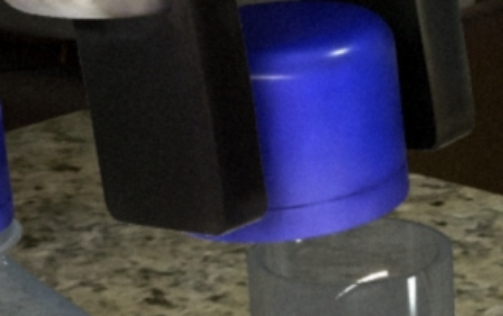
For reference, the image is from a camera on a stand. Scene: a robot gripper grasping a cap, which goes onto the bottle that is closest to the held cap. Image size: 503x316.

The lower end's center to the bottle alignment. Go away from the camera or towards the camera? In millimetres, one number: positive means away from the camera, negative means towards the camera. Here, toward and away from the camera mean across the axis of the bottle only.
-4.0

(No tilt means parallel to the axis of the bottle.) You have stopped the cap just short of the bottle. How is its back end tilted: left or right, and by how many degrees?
Left, 3°

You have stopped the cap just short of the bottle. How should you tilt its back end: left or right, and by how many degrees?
Right, 3°
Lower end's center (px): (286, 200)
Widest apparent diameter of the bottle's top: 206 px
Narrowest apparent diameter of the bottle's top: 71 px
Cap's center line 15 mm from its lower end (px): (273, 82)
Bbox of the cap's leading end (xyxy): [163, 160, 409, 244]
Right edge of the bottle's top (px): (453, 244)
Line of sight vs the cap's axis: 71°
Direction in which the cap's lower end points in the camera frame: [0.09, 0.94, 0.33]
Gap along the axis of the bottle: 5.6 mm
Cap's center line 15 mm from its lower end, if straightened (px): (279, 82)
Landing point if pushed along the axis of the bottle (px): (288, 242)
